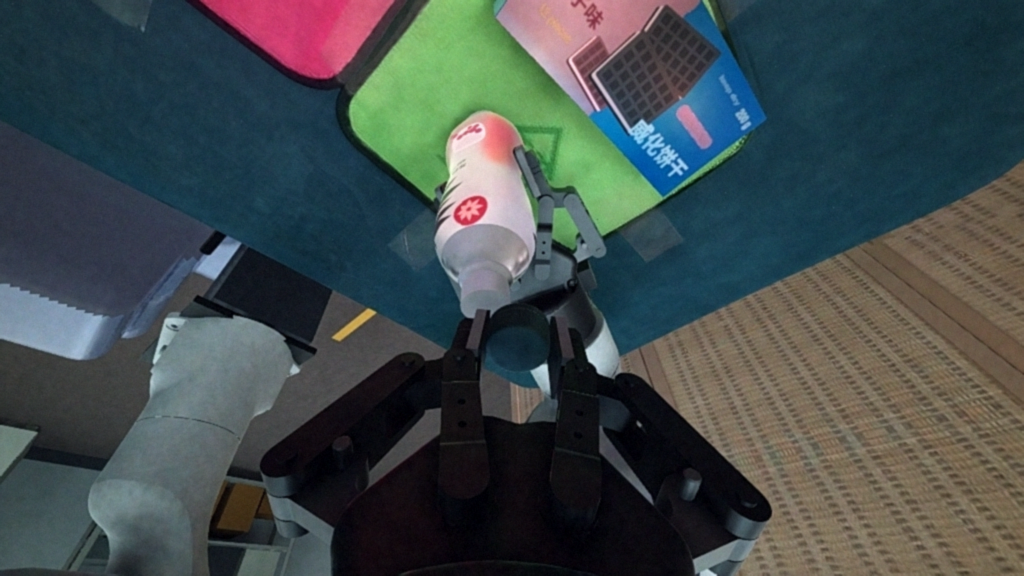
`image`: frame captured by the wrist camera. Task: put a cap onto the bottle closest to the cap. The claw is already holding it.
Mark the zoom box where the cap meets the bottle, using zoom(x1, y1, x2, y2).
zoom(410, 210, 580, 380)
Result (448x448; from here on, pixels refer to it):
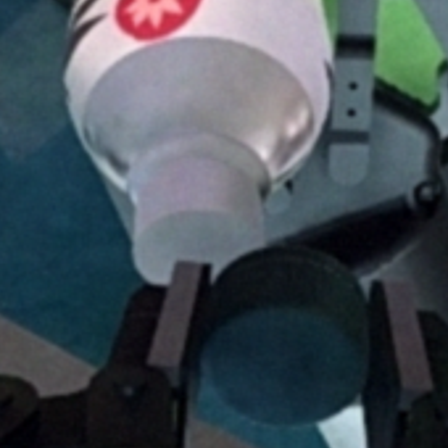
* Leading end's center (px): [286, 310]
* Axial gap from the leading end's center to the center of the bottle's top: 14.1 mm

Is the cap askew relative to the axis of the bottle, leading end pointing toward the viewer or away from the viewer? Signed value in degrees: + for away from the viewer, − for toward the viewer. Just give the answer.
14

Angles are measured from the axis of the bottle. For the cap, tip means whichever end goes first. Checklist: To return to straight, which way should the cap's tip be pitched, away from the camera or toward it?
The tip should be pitched 14° toward the camera.
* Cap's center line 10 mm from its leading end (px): [285, 343]
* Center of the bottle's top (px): [199, 255]
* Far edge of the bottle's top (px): [202, 297]

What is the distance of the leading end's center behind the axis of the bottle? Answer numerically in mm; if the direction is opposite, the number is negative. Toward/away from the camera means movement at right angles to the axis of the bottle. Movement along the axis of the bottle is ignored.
1.0
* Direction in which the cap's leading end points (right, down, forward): [0.04, -0.54, 0.84]
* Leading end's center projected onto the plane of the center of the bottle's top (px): [282, 255]

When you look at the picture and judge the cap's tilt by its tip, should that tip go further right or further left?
The tip should go further left.

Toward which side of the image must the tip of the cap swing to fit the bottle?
Left
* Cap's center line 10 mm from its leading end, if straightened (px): [290, 352]
